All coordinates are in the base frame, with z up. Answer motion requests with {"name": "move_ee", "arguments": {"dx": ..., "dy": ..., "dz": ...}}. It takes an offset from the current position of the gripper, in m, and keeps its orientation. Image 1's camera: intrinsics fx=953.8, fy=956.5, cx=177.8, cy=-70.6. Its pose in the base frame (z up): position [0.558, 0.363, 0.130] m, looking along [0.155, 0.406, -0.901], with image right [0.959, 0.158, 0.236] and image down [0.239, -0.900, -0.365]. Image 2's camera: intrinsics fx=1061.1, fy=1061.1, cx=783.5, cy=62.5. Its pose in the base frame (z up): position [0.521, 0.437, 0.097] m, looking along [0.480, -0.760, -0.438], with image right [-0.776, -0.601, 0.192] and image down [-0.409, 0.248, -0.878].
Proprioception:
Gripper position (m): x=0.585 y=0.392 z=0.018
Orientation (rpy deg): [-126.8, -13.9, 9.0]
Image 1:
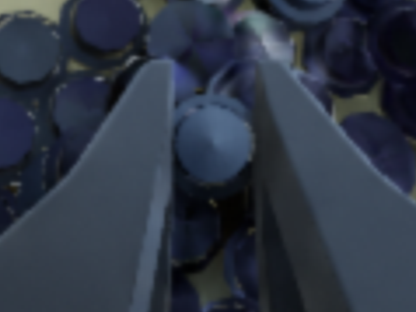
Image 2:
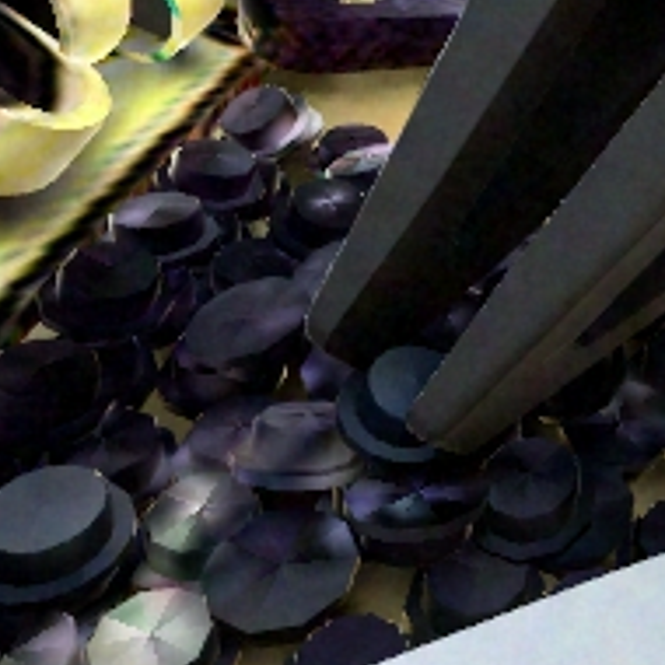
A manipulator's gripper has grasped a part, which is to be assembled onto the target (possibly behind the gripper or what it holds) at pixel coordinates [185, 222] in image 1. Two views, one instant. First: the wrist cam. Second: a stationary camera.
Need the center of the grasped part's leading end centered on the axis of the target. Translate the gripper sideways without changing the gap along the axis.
{"name": "move_ee", "arguments": {"dx": 0.000, "dy": -0.009, "dz": 0.000}}
